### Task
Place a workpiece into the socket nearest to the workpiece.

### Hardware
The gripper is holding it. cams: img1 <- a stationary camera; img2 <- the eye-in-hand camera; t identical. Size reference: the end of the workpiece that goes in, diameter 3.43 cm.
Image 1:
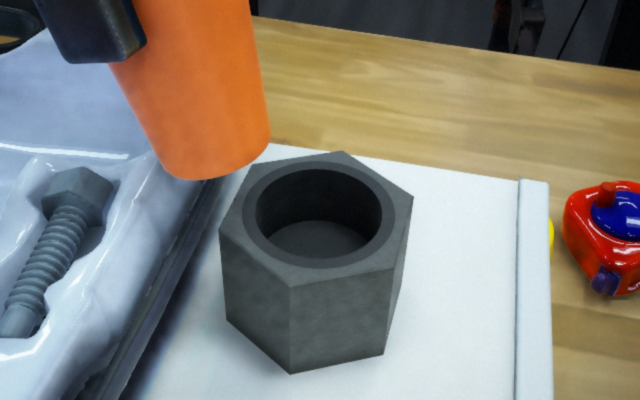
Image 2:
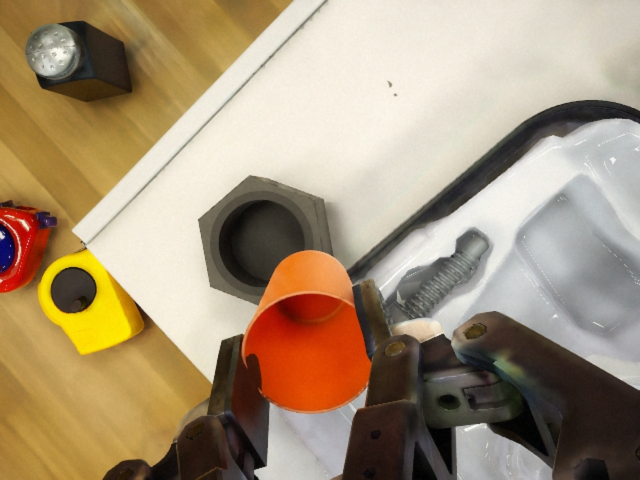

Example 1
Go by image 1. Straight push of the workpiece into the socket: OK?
Not yet. Tilt the workpiece's tail end 13 degrees right and 9 degrees towards the camera, pivoting on its leading end. Move the workpiece 27.3 mm right. Then push it straight in.
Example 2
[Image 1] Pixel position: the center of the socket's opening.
(318, 211)
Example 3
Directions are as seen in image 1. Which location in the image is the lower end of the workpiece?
(217, 149)
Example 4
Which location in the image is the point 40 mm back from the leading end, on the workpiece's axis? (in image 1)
(169, 7)
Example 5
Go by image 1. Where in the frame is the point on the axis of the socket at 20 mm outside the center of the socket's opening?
(320, 157)
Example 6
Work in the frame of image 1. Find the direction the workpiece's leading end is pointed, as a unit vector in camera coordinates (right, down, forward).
[0.21, 0.80, 0.56]
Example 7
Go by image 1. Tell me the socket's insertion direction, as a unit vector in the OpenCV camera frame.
[-0.02, 0.73, 0.68]
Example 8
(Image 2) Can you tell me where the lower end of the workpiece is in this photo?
(310, 286)
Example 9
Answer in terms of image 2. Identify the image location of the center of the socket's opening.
(261, 243)
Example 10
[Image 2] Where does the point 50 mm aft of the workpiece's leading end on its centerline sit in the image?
(309, 352)
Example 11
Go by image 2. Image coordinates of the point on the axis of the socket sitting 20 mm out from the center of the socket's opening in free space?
(251, 247)
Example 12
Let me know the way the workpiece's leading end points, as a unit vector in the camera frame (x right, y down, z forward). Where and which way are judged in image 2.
[-0.01, -0.32, 0.95]
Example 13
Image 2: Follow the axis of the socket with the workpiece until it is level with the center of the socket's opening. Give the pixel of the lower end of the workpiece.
(316, 278)
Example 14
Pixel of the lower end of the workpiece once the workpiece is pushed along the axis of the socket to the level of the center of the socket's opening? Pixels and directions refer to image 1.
(222, 213)
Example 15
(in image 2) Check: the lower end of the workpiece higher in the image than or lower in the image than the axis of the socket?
Lower
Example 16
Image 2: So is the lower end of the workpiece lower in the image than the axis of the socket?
Yes
